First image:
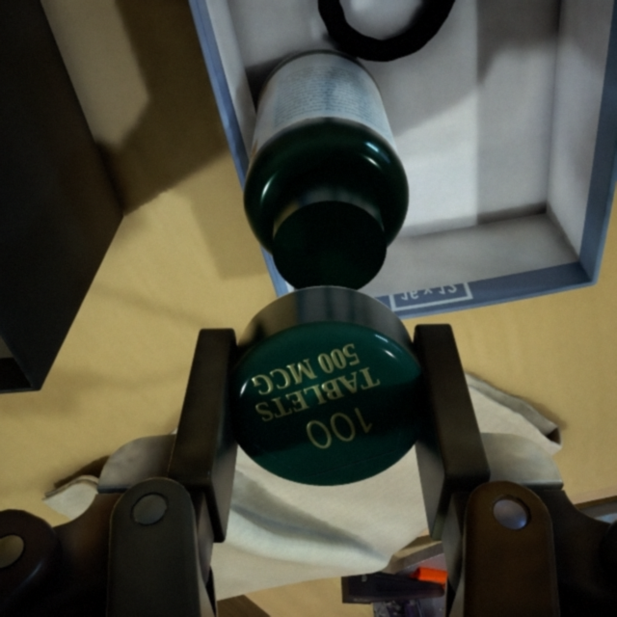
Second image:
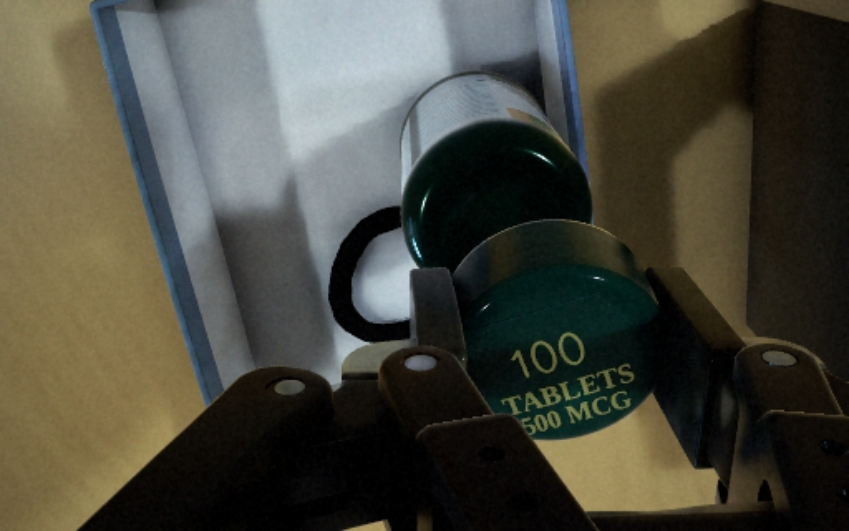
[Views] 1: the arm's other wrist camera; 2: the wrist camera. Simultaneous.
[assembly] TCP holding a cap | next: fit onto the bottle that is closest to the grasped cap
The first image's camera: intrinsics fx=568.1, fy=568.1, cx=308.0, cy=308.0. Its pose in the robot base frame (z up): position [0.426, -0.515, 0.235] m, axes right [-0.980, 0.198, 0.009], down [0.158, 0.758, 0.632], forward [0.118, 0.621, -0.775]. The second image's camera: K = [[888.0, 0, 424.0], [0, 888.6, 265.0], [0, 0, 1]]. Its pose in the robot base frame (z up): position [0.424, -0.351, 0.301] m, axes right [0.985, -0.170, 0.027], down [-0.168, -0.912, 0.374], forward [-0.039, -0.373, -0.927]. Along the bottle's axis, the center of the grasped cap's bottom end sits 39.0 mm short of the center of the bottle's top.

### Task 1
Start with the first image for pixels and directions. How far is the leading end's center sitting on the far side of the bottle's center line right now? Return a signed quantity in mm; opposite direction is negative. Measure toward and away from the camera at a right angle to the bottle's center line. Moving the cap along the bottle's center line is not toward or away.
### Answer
3.9

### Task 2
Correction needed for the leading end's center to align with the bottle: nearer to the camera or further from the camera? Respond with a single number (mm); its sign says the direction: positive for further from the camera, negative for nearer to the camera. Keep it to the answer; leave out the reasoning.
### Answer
-3.9

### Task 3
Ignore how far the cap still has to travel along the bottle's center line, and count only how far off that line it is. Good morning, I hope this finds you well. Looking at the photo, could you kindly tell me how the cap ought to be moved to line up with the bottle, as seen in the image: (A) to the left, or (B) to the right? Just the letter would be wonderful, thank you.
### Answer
B

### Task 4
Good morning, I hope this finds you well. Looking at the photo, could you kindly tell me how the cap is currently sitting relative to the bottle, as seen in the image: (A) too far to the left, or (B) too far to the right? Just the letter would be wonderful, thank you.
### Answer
A

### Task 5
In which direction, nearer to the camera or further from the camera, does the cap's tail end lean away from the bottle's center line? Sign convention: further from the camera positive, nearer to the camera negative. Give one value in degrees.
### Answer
-11

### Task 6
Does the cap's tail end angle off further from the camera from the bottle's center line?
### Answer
No
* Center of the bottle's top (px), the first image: (329, 251)
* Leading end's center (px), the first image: (324, 364)
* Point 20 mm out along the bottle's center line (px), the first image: (332, 297)
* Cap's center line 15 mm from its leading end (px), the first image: (326, 406)
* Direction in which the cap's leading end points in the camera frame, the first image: [0.00, -0.47, 0.88]
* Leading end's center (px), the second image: (545, 305)
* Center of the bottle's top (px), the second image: (508, 252)
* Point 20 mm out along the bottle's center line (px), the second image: (519, 285)
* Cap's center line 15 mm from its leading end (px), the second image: (556, 354)
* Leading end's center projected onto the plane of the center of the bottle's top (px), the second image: (519, 236)
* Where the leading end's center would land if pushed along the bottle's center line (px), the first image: (320, 264)
